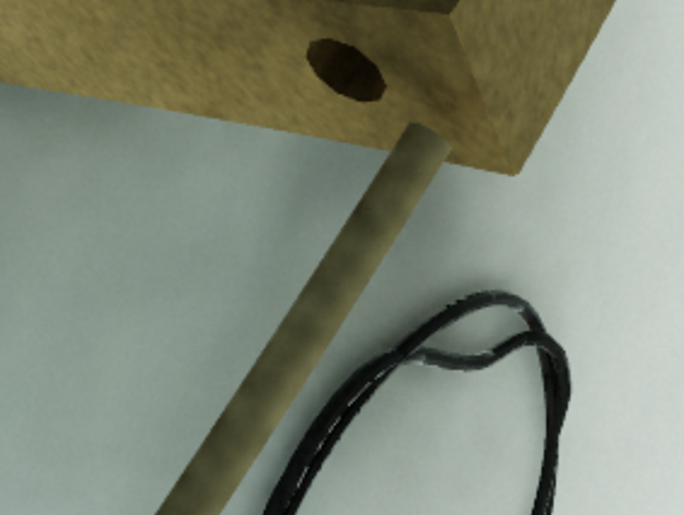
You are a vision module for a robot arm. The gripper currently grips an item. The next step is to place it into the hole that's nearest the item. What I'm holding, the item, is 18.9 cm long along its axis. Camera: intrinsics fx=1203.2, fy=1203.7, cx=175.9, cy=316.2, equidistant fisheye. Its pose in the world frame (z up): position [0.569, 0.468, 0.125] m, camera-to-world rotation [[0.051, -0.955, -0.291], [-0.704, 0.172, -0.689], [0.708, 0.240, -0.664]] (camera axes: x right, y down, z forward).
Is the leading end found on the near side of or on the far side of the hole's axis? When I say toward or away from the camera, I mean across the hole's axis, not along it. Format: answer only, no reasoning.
near side
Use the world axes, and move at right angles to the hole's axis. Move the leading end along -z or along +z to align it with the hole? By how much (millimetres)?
10.0 mm -z
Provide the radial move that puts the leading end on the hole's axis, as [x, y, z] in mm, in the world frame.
[2.0, 1.9, -10.0]
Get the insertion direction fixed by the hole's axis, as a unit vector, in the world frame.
[0.69, -0.73, 0.00]
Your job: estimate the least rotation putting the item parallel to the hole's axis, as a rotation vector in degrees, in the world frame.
[7, 6, -12]
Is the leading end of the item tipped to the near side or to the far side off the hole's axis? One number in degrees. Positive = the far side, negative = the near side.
-15.3
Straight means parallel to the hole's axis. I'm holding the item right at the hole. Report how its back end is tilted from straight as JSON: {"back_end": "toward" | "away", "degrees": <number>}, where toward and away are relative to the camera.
{"back_end": "away", "degrees": 15.3}
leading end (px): (430, 136)
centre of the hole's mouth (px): (345, 70)
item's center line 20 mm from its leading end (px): (304, 334)
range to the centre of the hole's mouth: 10.9 cm
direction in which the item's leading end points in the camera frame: [0.55, -0.84, 0.04]
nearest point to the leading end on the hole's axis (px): (326, 98)
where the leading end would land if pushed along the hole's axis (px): (448, 107)
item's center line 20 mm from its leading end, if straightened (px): (311, 321)
